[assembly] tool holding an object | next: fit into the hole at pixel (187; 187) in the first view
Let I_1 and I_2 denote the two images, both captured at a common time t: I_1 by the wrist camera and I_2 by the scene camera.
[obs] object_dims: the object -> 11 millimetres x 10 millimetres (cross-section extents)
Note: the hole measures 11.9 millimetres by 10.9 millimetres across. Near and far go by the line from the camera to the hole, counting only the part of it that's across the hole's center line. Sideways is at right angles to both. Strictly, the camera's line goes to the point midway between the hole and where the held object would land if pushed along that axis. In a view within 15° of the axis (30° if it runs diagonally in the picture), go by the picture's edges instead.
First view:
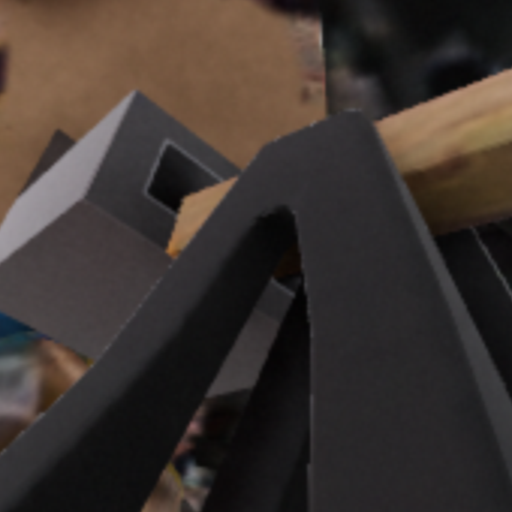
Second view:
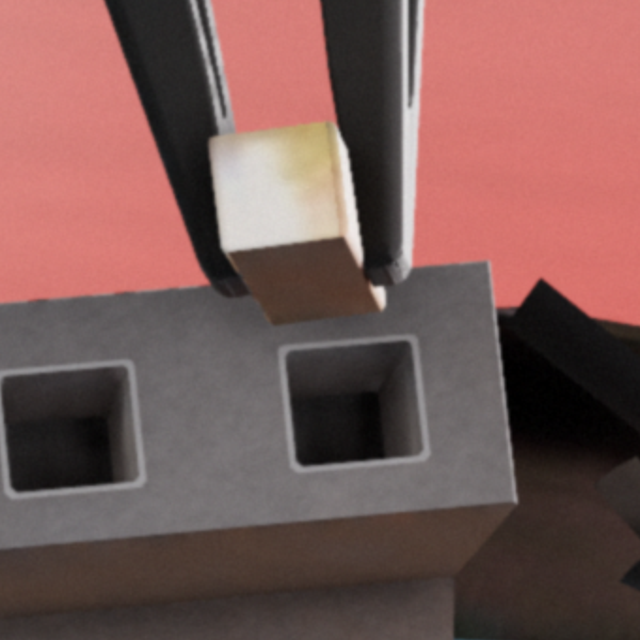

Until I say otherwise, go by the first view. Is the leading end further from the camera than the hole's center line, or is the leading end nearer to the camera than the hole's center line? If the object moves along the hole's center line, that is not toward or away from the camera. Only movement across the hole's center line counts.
Nearer
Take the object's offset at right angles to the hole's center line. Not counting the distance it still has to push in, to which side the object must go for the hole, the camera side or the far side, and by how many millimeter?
To the far side, 9.1 mm.
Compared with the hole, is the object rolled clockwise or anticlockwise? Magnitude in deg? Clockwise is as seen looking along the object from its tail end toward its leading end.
Anticlockwise, 1.0°
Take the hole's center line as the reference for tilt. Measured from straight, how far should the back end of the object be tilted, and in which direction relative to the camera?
6.6°, toward the camera
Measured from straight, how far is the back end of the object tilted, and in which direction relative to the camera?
6.6°, away from the camera
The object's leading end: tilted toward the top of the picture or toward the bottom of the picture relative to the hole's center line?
Up
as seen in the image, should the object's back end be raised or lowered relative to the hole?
it should be raised.
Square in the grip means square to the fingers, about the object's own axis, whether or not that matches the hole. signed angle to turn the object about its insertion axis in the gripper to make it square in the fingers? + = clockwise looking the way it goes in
-1.6°
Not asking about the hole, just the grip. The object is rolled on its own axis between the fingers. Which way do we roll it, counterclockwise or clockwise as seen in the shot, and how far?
Counterclockwise, 1.6°
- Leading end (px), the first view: (199, 245)
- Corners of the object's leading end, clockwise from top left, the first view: (182, 195), (231, 238), (216, 294), (163, 252)
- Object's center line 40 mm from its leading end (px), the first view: (475, 155)
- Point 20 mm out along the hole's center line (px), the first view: (271, 132)
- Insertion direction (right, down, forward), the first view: [-0.65, 0.33, 0.68]
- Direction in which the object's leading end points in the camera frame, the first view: [-0.78, 0.25, 0.58]
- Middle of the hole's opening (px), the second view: (354, 403)
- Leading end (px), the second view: (321, 265)
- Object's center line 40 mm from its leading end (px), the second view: (285, 200)
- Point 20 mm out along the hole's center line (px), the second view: (377, 367)
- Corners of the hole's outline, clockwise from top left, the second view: (284, 351), (411, 339), (424, 455), (296, 467)
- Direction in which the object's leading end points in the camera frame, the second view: [0.05, 0.09, 0.99]
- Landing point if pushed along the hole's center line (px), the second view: (315, 277)
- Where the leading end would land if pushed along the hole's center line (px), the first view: (177, 257)
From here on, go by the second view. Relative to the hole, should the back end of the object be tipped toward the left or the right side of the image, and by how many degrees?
Toward the right side, 10.0 degrees
